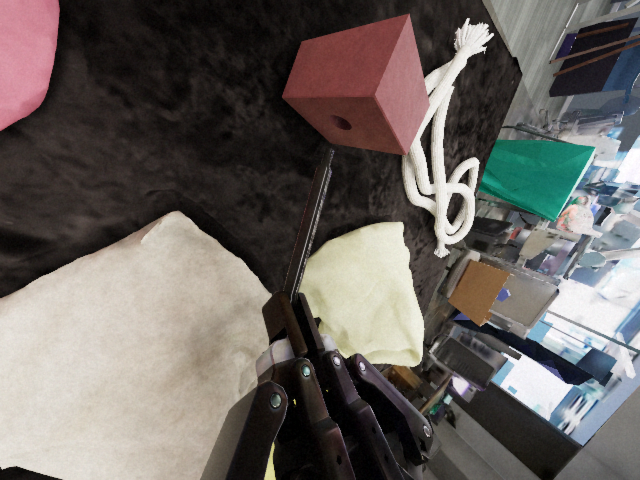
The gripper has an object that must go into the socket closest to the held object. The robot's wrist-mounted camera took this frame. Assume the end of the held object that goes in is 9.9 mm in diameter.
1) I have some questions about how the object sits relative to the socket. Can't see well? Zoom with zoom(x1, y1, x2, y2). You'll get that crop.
zoom(280, 80, 400, 200)
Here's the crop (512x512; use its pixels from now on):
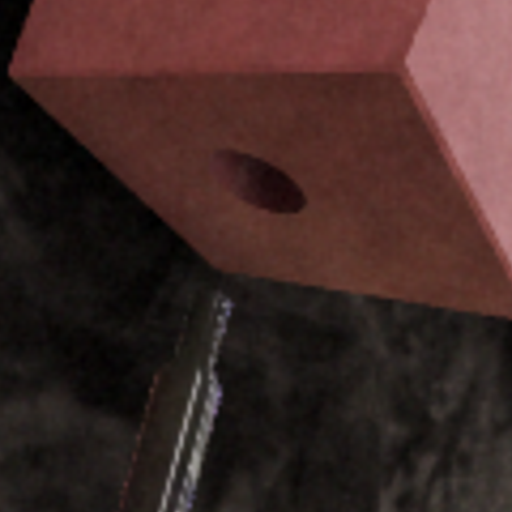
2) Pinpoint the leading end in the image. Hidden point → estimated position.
[211, 299]
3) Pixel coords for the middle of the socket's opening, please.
[256, 183]
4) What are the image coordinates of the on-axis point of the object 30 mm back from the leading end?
[157, 495]
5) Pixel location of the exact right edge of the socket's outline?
[305, 207]
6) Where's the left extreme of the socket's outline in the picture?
[206, 159]
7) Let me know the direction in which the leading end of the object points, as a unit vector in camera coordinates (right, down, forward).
[0.26, -0.96, 0.01]
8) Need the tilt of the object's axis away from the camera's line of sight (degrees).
66.0 degrees
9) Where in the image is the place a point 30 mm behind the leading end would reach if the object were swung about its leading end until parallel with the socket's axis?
[133, 490]
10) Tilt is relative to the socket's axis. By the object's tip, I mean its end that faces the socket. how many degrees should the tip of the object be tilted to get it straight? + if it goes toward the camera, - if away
+9.6°
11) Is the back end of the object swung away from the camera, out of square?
No
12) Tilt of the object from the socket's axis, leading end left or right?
Left
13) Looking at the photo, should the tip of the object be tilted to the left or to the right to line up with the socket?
To the right.
